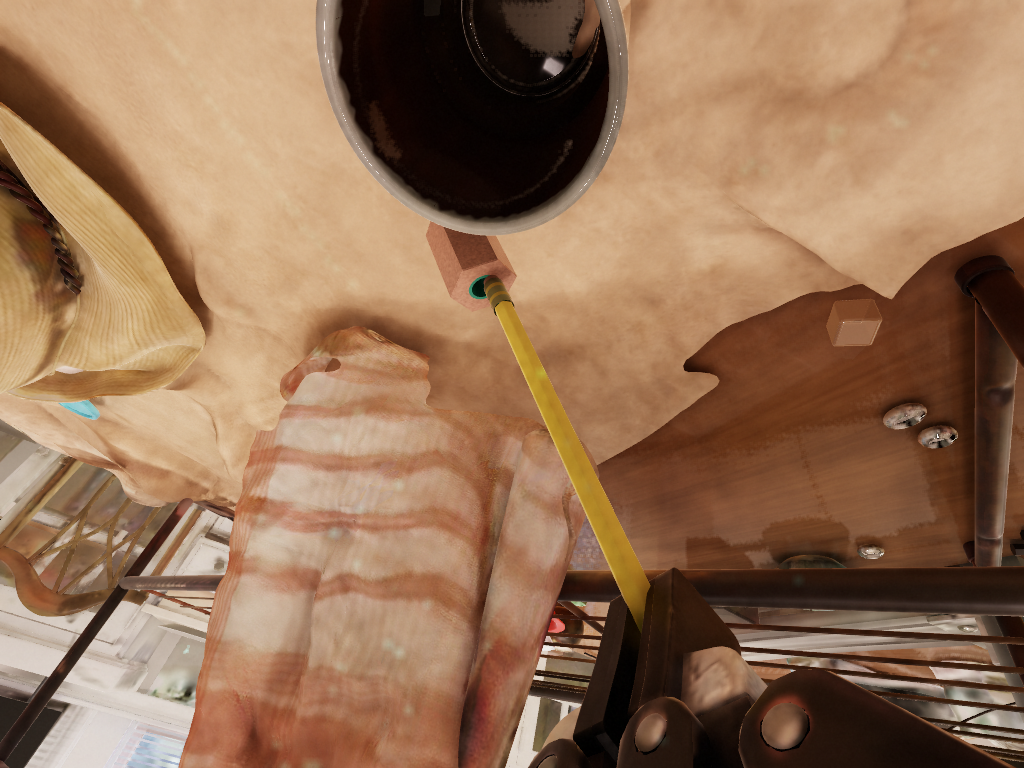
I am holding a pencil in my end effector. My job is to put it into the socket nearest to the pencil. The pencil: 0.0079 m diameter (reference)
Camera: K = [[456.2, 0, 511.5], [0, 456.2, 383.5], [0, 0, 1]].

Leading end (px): (490, 280)
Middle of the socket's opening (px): (484, 287)
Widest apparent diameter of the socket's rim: 26 px
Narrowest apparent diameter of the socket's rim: 18 px
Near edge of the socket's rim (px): (480, 279)
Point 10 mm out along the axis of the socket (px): (492, 305)
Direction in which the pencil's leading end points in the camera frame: [-0.30, -0.72, 0.63]
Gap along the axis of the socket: 1 mm
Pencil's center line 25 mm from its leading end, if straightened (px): (513, 328)
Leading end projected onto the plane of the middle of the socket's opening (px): (489, 278)
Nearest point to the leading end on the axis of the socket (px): (485, 289)
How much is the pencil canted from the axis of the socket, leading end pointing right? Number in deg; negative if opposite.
0
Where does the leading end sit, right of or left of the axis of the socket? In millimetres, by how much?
3 mm right
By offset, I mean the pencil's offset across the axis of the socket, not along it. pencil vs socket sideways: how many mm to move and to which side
3 mm, left
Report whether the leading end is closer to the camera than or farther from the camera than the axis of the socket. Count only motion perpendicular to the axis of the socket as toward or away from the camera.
Closer
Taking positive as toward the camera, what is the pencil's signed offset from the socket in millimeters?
+3 mm
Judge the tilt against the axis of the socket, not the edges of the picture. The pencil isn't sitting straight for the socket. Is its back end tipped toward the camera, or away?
Toward
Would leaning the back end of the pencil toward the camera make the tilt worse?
Yes
